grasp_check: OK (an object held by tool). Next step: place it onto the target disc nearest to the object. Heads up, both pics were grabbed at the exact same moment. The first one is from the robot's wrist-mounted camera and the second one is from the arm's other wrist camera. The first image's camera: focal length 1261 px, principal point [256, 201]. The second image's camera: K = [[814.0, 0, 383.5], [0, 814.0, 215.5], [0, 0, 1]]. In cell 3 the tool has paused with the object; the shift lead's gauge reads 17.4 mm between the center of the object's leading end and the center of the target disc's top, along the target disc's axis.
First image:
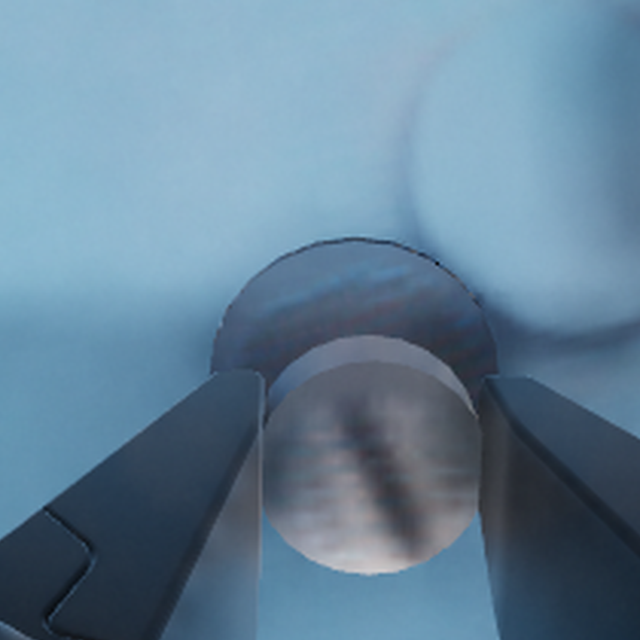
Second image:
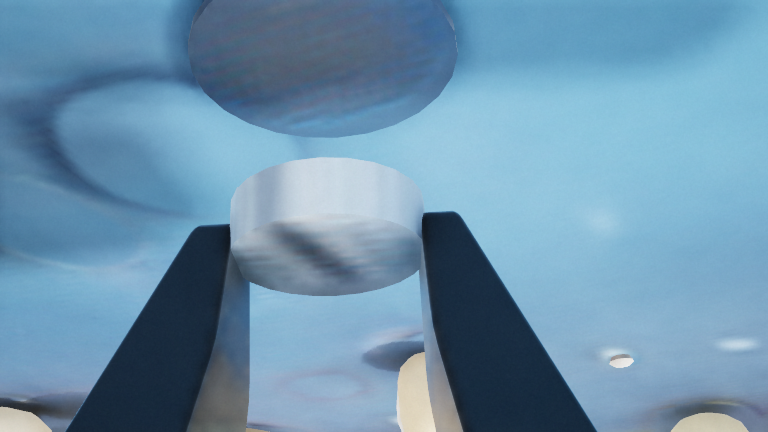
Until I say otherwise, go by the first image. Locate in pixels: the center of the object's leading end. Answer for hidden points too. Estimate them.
[366, 439]

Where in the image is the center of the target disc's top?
[354, 379]

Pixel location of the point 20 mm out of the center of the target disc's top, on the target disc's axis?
[367, 471]

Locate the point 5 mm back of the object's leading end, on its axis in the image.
[370, 465]

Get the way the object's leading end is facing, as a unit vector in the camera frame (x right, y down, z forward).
[0.01, -0.26, 0.97]

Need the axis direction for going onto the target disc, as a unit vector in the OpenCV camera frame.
[0.02, -0.27, 0.96]

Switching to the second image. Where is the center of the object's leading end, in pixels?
[328, 207]

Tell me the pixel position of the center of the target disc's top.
[324, 63]

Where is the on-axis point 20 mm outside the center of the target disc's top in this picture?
[327, 220]

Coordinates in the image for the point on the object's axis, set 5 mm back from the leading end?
[329, 251]

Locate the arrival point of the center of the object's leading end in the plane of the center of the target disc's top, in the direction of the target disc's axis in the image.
[325, 74]

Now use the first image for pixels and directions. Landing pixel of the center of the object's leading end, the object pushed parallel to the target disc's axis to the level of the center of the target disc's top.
[354, 362]

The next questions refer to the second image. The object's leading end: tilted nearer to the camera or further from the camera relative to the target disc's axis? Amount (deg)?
Nearer, 1°

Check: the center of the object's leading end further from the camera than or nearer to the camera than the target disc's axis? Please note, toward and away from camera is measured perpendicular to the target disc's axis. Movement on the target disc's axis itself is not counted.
Further

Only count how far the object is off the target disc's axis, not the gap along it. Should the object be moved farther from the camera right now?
No
